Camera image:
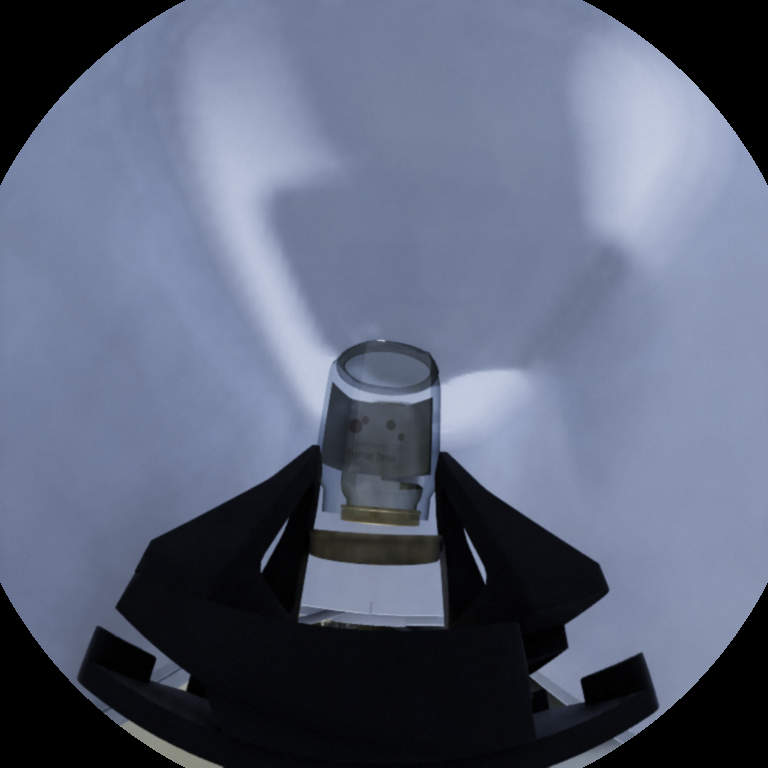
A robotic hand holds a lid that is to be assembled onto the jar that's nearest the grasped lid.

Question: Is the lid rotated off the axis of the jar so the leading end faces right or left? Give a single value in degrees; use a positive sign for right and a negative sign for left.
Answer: -2

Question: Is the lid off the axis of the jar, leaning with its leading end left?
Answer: Yes

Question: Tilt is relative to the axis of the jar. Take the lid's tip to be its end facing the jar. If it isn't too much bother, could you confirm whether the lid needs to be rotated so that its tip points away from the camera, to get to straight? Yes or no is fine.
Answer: No

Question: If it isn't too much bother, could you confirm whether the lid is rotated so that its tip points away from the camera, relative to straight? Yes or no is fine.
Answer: Yes

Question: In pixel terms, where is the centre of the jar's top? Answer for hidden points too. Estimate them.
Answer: (374, 517)

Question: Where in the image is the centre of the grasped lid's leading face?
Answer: (375, 534)

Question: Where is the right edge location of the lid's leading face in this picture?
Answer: (440, 535)

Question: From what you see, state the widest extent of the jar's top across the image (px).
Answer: 106 px

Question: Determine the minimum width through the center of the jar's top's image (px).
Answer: 2 px

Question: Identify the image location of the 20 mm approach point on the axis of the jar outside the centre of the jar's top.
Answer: (370, 566)

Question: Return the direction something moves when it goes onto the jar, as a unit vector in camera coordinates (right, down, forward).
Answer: [0.08, -0.90, 0.43]

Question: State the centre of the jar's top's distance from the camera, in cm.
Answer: 11.9 cm

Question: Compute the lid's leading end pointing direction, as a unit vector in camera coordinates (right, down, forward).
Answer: [0.04, -0.87, 0.49]

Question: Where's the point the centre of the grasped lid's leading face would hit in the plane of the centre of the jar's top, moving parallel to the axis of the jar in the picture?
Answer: (376, 517)
